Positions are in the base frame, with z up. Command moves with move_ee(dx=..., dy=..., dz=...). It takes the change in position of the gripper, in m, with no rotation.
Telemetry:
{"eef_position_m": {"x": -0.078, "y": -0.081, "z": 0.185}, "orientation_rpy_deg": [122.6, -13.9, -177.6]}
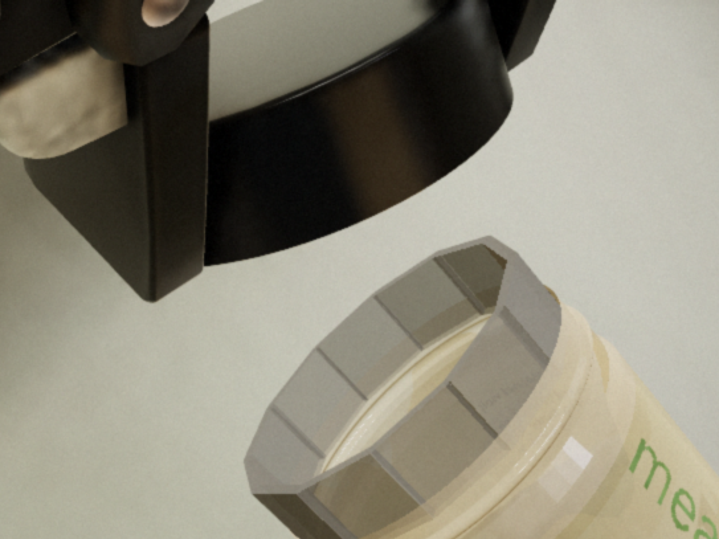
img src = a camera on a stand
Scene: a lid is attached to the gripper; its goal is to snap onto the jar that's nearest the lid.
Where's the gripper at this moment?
{"x": -0.078, "y": -0.081, "z": 0.185}
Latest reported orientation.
[122.6, -13.9, -177.6]
